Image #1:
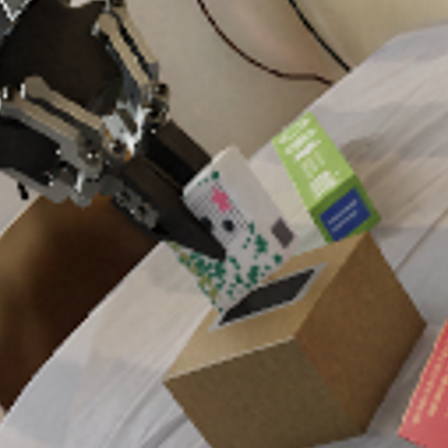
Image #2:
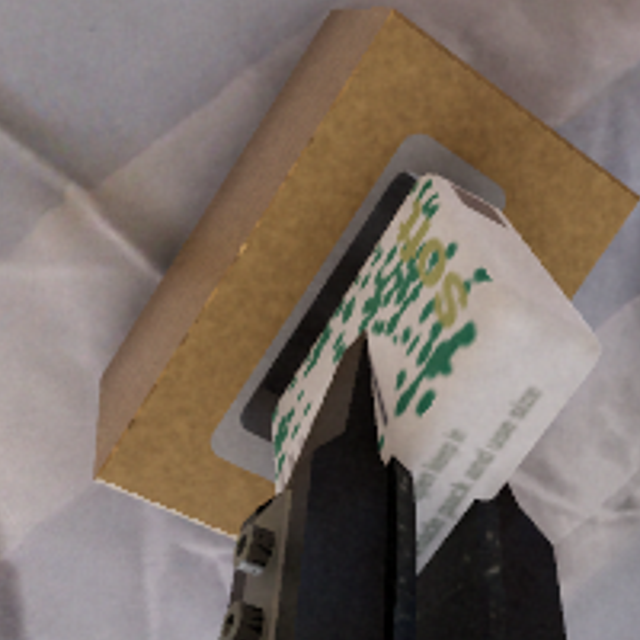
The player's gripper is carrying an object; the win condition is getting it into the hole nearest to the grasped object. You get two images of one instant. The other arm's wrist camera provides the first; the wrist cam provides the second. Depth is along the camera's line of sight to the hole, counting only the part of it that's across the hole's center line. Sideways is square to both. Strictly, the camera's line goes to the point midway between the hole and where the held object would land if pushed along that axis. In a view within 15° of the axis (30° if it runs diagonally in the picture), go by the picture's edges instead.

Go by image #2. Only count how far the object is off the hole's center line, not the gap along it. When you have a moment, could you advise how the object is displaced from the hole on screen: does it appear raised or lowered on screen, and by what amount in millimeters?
Raised, 4 mm
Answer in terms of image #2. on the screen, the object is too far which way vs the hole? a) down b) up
b
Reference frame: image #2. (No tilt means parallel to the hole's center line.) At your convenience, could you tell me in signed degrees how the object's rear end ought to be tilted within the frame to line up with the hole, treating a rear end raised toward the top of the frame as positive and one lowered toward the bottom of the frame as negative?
+8°
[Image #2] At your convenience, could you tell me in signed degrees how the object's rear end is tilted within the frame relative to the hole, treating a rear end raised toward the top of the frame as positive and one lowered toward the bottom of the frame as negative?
-8°
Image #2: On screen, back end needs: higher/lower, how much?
Higher, 8°
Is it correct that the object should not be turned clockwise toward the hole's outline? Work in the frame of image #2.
No
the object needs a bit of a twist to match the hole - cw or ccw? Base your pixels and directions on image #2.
cw
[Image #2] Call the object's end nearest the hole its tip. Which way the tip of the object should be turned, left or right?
It should be turned to the left.
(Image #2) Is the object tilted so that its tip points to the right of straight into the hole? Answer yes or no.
yes
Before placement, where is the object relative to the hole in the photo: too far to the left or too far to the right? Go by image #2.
It's too far to the right.
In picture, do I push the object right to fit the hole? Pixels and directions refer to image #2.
No
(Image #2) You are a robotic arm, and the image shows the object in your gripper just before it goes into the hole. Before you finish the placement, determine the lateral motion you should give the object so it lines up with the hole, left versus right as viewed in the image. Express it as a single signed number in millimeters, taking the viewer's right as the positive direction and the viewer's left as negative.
-2 mm
